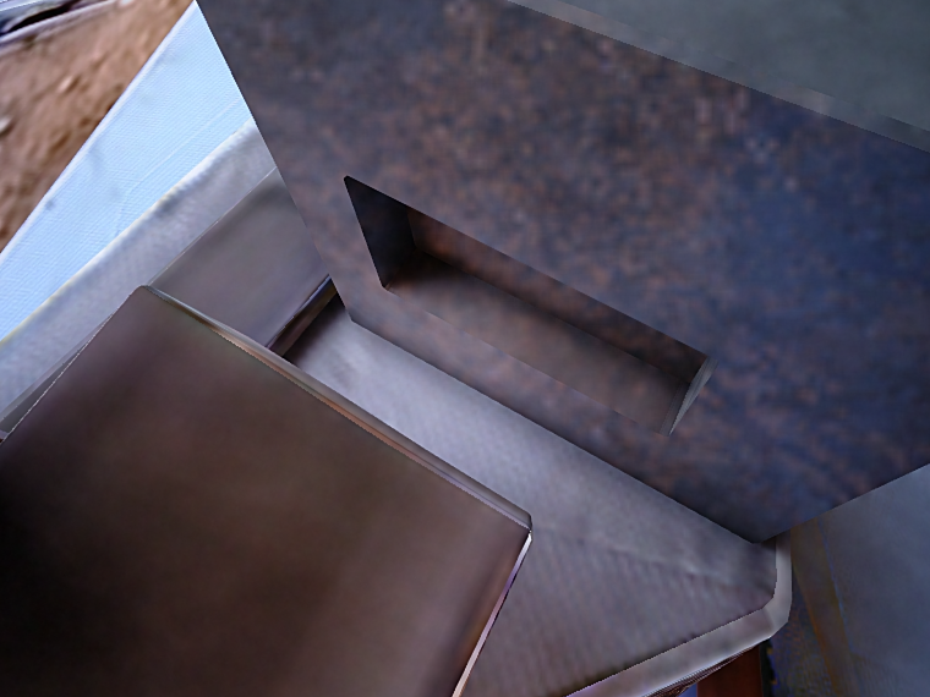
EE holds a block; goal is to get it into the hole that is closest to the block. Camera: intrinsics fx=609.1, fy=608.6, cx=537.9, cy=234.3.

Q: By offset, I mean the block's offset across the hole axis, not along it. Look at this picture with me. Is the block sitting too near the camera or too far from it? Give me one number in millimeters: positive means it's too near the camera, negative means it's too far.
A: +4.6 mm
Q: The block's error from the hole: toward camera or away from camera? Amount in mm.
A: Toward camera, 4.6 mm.
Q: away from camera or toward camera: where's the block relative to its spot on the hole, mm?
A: toward camera, 4.6 mm
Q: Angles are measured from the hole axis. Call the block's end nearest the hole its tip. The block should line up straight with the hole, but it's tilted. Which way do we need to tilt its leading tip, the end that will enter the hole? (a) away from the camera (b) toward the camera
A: a
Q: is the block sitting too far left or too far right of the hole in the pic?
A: too far left
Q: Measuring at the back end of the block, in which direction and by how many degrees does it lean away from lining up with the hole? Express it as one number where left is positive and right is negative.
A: -3°
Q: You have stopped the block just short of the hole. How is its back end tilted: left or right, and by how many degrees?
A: Right, 3°
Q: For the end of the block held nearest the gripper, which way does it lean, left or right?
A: right
